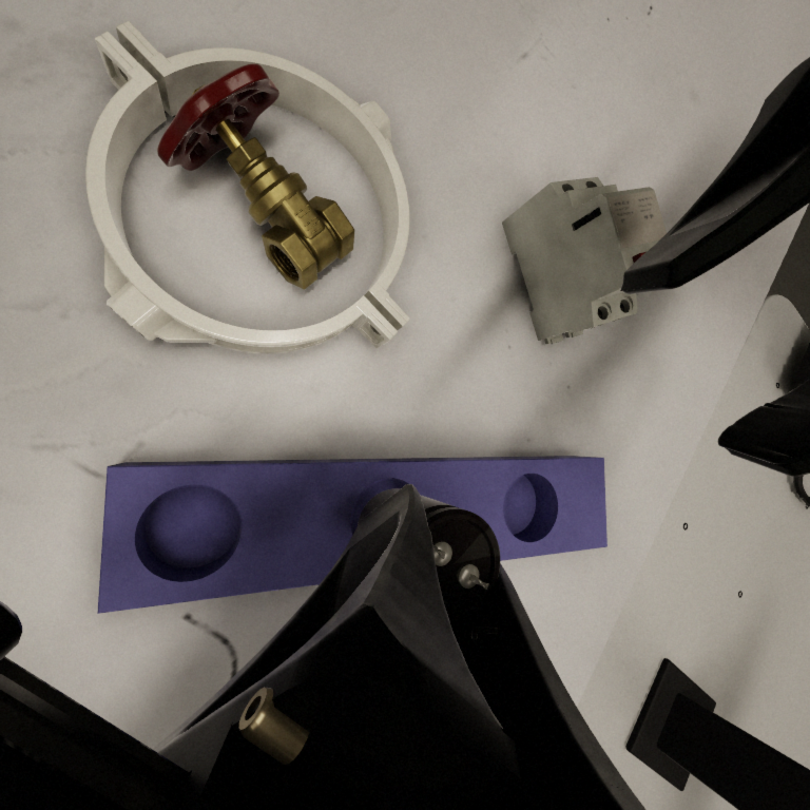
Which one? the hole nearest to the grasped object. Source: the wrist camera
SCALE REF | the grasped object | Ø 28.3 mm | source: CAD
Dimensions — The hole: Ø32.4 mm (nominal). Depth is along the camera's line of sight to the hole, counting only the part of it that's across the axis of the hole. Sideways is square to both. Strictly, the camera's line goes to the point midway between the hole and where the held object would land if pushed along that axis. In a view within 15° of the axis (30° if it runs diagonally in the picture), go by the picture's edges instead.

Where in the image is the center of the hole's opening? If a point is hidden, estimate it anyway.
[389, 518]
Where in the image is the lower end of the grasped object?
[393, 526]
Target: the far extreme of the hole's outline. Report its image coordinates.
[420, 535]
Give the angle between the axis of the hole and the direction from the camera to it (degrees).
22.8 deg
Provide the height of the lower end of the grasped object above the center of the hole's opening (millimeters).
15.1 mm
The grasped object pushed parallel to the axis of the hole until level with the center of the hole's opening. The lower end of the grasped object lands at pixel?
[380, 519]
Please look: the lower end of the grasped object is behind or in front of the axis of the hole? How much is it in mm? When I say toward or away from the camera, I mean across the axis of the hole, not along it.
in front, 3.2 mm
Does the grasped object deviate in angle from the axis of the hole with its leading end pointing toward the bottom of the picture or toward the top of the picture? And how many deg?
up, 0.9 deg
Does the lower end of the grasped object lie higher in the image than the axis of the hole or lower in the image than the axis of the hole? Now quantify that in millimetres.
lower, 2.1 mm
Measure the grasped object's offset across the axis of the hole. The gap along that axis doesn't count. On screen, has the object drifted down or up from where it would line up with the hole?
Down
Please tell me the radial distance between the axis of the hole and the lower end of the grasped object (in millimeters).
3.9 mm
